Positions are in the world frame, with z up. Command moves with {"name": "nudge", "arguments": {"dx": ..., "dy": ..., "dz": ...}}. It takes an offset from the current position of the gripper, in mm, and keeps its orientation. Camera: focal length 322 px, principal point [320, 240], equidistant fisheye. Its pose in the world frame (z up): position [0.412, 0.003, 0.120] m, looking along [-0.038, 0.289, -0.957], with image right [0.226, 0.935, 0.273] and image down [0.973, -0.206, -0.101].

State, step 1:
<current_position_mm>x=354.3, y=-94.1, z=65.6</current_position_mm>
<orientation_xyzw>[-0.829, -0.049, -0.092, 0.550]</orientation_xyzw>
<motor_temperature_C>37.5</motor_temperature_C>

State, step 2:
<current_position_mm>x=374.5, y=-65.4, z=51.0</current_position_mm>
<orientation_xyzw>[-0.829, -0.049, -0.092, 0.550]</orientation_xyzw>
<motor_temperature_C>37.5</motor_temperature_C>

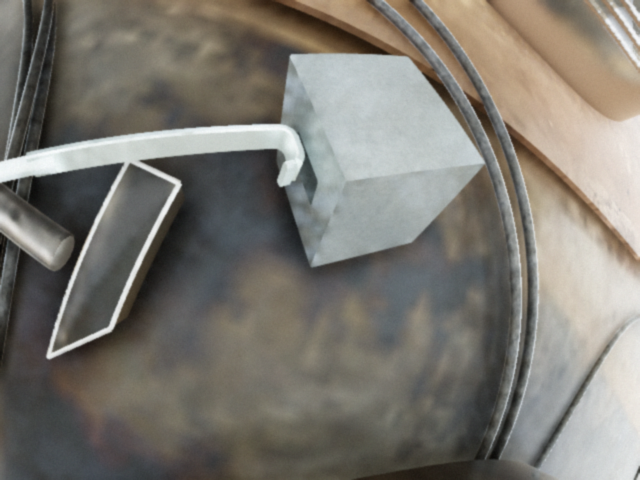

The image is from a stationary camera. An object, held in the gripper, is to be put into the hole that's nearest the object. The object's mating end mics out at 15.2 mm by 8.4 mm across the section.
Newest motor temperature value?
37.5 C
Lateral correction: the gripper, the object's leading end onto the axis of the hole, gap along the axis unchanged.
{"name": "nudge", "arguments": {"dx": 2.5, "dy": 0.0, "dz": -6.0}}
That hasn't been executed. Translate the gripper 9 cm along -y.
{"name": "nudge", "arguments": {"dx": 0.0, "dy": -90.0, "dz": 0.0}}
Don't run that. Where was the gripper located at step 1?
x=354.3, y=-94.1, z=65.6
